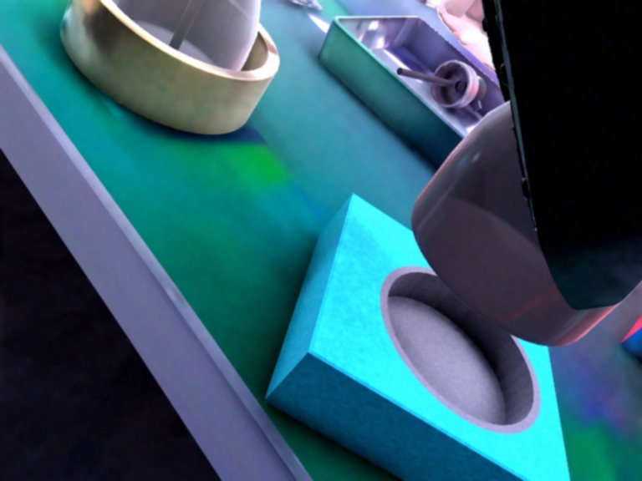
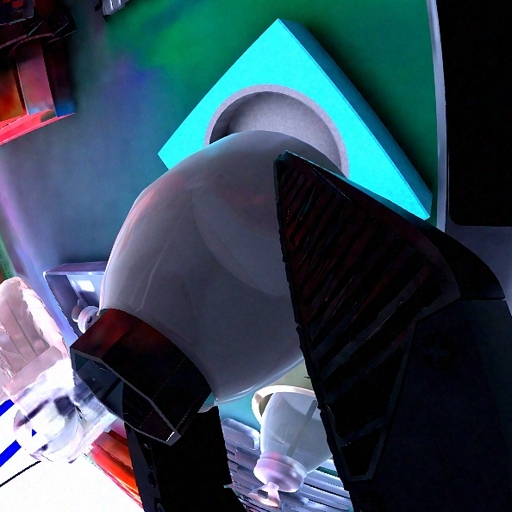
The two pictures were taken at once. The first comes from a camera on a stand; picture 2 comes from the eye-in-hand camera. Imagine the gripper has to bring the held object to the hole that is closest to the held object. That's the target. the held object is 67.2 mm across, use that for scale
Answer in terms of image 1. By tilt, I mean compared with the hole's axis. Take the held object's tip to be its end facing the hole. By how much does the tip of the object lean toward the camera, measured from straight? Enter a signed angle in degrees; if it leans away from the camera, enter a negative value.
-2°

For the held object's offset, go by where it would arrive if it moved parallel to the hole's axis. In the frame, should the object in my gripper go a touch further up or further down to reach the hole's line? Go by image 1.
down

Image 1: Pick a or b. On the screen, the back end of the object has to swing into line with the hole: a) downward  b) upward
a

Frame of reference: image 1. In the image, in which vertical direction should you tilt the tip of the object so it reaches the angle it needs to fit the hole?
Up

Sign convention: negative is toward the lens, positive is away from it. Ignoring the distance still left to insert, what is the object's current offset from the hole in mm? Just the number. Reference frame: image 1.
-18

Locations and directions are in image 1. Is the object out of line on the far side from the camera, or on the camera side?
On the camera side, 18 mm.
